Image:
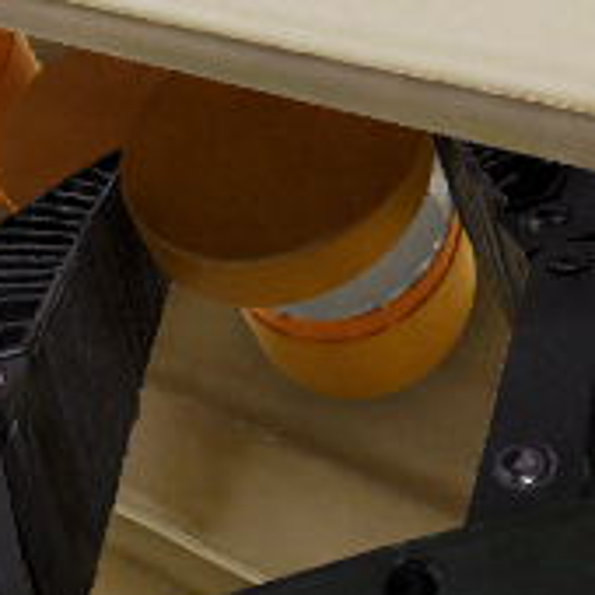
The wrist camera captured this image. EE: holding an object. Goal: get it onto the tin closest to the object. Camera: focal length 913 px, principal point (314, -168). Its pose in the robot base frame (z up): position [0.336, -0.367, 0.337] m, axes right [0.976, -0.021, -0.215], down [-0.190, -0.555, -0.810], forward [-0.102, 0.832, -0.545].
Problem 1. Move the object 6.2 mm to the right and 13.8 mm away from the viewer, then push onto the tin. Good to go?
No. Tilt the object's back end 4 degrees toward the viewer, pivoting on its leading end. Then make that move, and guide it straight on.
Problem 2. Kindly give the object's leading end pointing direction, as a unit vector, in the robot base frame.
[0.02, -0.07, -1.00]
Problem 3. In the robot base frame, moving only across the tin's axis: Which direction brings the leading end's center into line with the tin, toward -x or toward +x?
+x
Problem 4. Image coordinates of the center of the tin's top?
(332, 198)
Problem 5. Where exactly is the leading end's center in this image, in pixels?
(285, 164)
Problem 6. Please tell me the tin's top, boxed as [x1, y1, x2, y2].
[215, 99, 454, 320]
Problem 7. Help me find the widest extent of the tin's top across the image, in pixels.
246 px
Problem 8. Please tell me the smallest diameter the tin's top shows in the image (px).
212 px
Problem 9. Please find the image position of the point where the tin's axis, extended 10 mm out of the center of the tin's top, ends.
(322, 168)
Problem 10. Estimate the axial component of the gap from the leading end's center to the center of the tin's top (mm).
32.9 mm
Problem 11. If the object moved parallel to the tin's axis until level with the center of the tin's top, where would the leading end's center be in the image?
(325, 269)
